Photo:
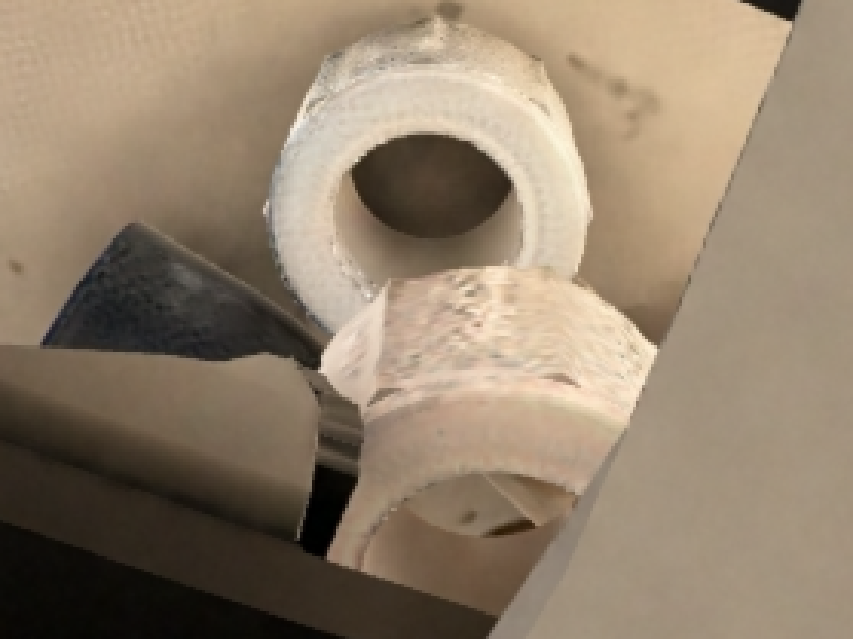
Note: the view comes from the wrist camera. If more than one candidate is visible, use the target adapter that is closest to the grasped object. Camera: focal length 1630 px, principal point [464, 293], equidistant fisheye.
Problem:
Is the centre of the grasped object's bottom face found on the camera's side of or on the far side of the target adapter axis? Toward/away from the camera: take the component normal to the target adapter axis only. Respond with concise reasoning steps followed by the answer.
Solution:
Leading end at [488, 439], target adapter at [426, 224]
Gap along the axis ≈ 35.9 mm
Pushed straight on, it lands at [486, 303]
Its miss has a component of 76.5 px away from the camera
Scale that way ≈ 7.88 px/mm
Offset = 76.5 / 7.88 = 9.7 mm
=> Far side
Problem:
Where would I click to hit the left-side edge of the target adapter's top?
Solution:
[265, 219]
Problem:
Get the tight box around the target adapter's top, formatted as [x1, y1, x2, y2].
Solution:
[269, 71, 584, 368]
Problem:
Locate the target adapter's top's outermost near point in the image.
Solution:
[430, 67]
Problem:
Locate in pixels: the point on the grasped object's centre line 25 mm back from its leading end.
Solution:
[492, 577]
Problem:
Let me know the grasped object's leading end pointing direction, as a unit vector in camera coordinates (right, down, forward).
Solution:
[0.00, -0.40, 0.92]
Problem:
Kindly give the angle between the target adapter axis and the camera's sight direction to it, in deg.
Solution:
19°
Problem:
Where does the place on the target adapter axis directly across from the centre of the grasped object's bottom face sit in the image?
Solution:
[415, 347]
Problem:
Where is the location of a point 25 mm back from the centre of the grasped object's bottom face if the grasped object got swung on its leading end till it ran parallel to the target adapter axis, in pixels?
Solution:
[490, 570]
